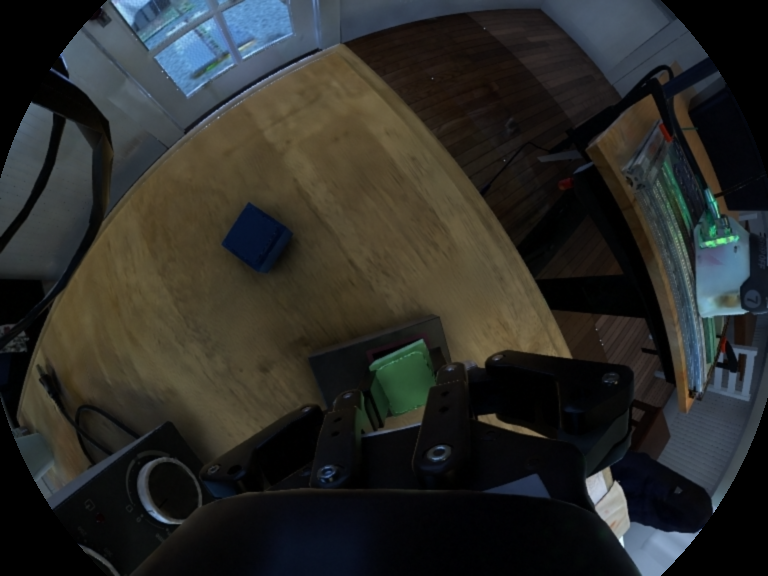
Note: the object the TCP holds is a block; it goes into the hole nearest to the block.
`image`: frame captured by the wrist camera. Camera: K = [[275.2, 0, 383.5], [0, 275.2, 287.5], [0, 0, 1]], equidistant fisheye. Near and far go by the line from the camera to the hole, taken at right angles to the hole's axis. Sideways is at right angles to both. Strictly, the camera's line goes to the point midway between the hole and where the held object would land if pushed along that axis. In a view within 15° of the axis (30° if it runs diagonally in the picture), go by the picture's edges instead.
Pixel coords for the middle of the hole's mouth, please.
[405, 370]
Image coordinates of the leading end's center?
[409, 373]
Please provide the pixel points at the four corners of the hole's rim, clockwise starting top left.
[371, 354], [422, 337], [436, 384], [387, 401]
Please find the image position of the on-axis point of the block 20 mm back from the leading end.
[408, 381]
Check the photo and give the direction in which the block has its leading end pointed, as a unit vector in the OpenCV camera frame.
[0.14, 0.09, 0.99]
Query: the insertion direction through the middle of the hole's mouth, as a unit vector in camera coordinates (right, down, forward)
[-0.10, 0.00, 0.99]
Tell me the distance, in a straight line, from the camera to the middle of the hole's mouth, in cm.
17.0 cm
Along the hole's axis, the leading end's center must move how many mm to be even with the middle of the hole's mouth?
5.8 mm
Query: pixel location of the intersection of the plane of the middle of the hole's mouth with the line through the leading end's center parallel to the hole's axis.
[408, 370]
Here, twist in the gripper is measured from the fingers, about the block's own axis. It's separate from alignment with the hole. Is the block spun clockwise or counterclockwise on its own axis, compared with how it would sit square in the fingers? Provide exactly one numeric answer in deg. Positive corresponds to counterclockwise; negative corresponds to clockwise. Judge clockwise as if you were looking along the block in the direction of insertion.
8.8
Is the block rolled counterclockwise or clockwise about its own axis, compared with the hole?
Counterclockwise
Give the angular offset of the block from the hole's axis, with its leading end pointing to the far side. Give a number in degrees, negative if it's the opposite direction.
11.7
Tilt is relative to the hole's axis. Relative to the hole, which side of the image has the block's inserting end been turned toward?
Right
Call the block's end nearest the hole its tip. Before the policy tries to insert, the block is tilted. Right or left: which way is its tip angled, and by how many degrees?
Right, 9.1 degrees
